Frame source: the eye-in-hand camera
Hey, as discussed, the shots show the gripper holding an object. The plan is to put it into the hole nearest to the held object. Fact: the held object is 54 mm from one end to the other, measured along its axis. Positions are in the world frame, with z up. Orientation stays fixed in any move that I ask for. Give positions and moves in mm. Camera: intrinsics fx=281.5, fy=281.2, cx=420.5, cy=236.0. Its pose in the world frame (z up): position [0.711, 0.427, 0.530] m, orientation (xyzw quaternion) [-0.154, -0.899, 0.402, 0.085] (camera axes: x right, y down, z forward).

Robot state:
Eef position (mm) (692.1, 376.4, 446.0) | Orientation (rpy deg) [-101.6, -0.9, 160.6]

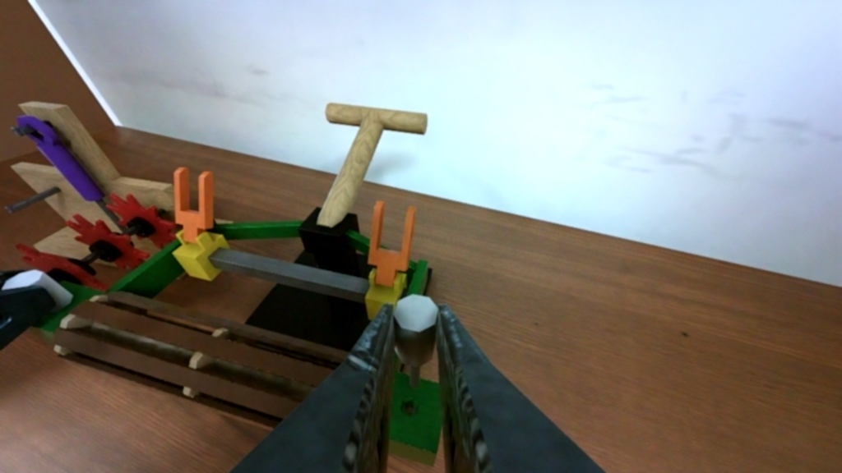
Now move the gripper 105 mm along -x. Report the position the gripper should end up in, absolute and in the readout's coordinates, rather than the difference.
(587.1, 376.4, 446.0)
